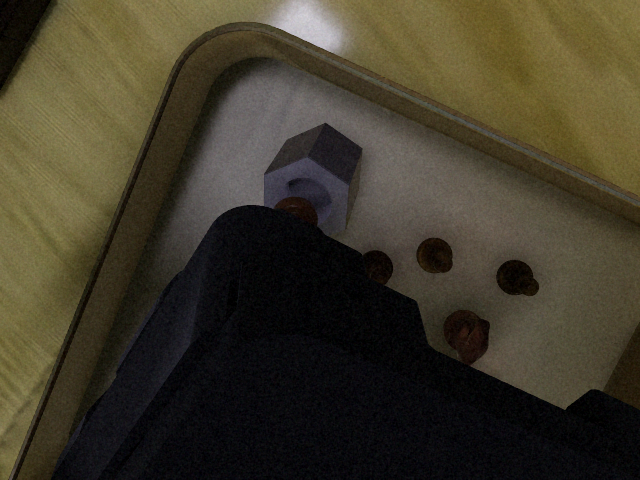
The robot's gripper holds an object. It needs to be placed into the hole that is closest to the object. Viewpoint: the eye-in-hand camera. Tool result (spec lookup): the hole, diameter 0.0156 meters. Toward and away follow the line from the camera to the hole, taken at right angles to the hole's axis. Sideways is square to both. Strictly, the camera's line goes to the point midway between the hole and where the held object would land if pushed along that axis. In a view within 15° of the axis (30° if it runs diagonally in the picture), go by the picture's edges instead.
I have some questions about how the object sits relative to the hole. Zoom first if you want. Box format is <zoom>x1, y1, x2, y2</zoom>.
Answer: <zoom>210, 140, 350, 280</zoom>
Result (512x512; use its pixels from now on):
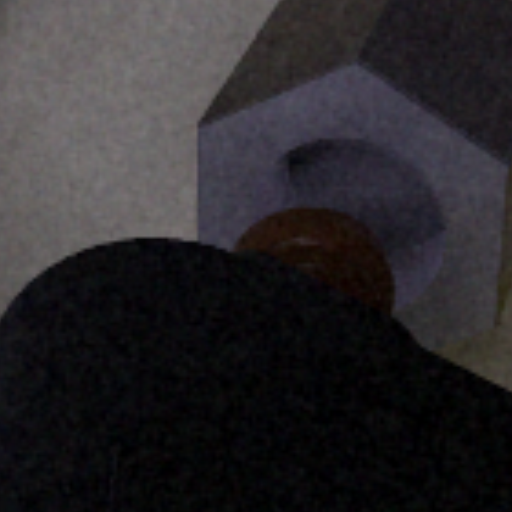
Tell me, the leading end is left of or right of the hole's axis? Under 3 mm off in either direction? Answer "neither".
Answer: neither
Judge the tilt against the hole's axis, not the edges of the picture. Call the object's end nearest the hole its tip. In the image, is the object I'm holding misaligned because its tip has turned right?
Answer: No
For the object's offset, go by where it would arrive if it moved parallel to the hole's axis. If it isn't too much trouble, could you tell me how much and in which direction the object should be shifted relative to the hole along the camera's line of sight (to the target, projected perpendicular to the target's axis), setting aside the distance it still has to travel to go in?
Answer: 3.5 mm toward the camera
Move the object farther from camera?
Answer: No
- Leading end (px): (308, 275)
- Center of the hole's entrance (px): (348, 229)
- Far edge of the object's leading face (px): (277, 340)
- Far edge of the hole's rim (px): (310, 306)
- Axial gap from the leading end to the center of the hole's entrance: 3.1 mm
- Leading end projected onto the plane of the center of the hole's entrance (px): (317, 257)
